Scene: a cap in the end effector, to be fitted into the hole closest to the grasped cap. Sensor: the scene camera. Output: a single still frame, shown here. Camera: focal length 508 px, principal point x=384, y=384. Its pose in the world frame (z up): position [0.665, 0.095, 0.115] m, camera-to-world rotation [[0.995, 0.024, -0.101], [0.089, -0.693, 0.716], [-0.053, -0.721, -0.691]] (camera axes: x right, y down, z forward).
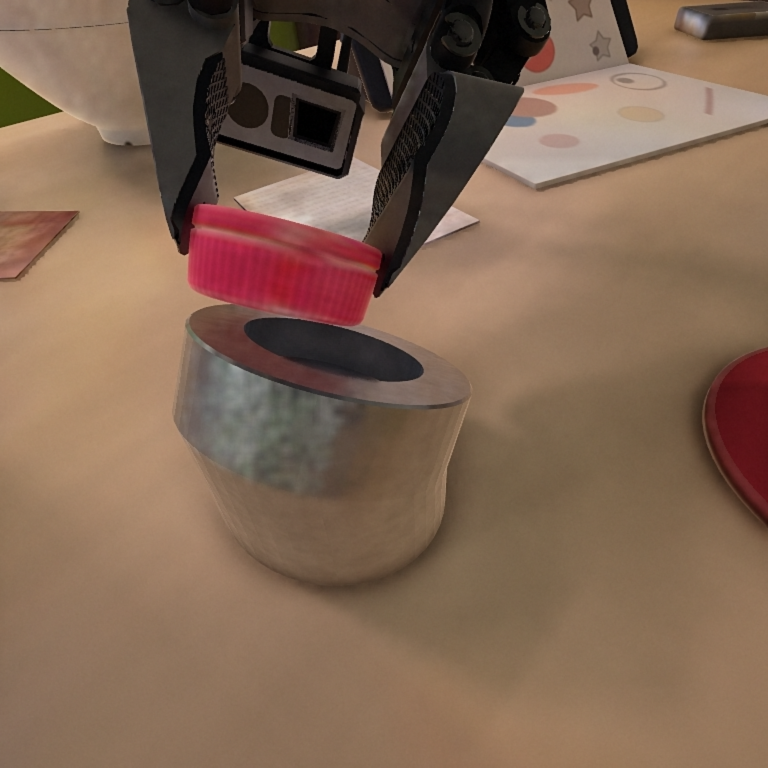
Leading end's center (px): x=277, y=308
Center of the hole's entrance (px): x=336, y=346
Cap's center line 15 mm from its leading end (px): x=290, y=242
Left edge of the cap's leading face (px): x=189, y=288
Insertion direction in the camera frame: [-0.26, 0.92, 0.30]
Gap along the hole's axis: 4.8 mm
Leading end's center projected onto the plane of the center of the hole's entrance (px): x=273, y=328

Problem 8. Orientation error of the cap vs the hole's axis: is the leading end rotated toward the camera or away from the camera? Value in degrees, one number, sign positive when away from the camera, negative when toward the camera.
-8

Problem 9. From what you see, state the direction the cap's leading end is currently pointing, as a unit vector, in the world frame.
[-0.22, -0.57, -0.79]

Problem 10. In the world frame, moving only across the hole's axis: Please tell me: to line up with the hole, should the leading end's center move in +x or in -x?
+x

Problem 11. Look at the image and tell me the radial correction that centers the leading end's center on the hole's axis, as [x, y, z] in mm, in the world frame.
[14.7, -1.6, -3.7]

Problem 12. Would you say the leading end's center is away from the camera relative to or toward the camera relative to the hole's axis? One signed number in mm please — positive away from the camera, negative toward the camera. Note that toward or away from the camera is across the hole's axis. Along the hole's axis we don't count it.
2.8

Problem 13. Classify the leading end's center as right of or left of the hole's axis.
Left
